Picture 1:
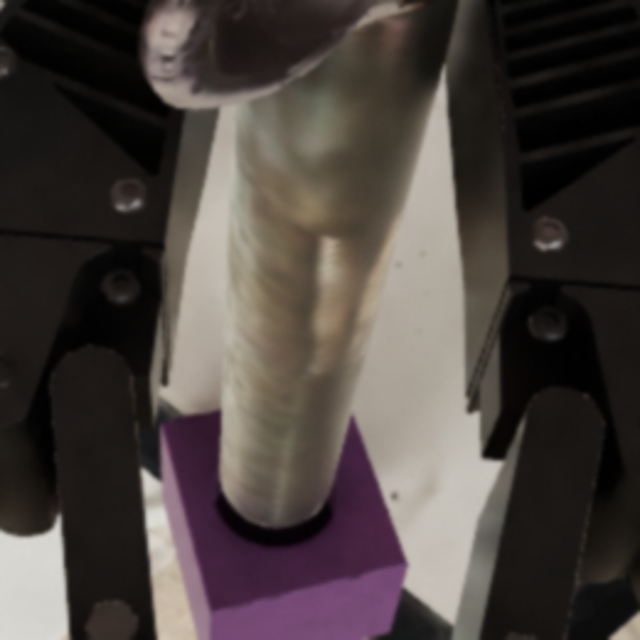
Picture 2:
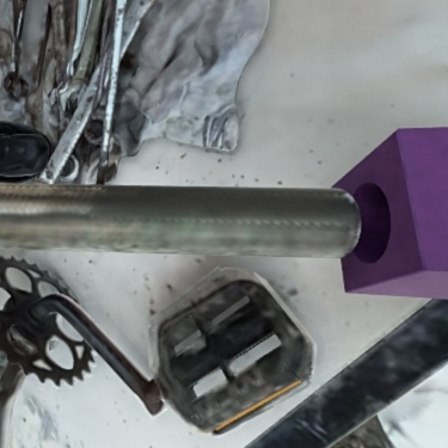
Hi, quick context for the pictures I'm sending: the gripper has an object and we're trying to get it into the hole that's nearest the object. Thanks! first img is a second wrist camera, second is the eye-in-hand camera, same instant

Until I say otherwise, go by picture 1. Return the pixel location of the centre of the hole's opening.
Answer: (276, 488)
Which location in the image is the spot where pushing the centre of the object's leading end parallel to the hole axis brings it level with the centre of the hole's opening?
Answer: (274, 495)
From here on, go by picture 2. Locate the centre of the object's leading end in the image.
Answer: (335, 223)
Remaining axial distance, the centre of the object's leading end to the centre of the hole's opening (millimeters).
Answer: 11.1 mm
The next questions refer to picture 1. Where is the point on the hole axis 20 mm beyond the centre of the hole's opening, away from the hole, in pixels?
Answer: (280, 447)
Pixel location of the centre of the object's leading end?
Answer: (276, 472)
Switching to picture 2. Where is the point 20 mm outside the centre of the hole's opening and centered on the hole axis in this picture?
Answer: (308, 221)
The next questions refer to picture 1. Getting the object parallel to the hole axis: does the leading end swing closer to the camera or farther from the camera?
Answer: closer
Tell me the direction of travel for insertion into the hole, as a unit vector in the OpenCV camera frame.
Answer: [-0.08, 0.66, 0.75]
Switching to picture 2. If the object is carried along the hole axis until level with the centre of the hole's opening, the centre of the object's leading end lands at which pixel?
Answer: (369, 224)
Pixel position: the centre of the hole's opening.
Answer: (366, 223)
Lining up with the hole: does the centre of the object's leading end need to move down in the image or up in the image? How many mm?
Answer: up, 0.4 mm
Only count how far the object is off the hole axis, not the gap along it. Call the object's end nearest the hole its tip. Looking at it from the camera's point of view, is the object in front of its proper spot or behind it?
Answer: front
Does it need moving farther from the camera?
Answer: Yes.
